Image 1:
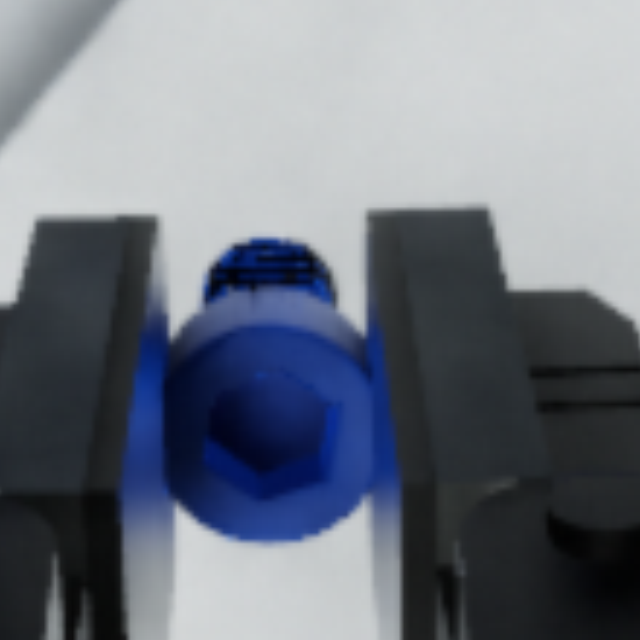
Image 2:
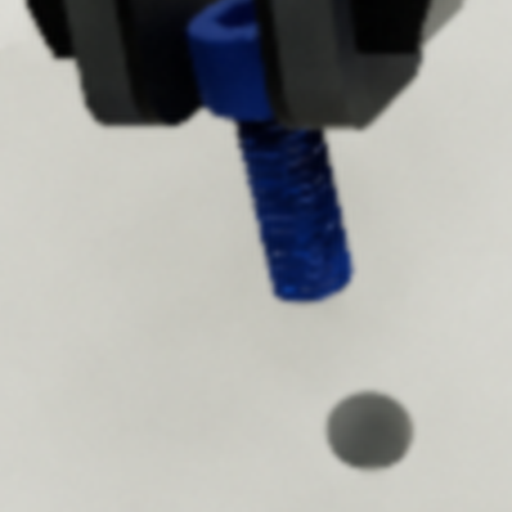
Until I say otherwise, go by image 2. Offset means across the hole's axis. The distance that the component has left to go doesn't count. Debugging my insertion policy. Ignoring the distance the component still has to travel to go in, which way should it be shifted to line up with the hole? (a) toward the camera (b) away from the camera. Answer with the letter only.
a
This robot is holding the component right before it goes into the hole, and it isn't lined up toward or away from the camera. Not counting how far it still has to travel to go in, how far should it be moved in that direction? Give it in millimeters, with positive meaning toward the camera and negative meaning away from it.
+1.6 mm
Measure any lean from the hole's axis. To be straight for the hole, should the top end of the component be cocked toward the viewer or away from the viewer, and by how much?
Toward the viewer, 20°
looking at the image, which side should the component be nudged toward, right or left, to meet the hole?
right
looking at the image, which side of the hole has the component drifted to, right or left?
left
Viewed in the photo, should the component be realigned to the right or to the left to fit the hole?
Right
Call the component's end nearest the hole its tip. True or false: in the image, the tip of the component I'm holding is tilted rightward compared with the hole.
True
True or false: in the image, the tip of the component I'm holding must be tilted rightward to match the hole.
False
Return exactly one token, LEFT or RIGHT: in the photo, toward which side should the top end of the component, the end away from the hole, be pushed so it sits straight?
RIGHT
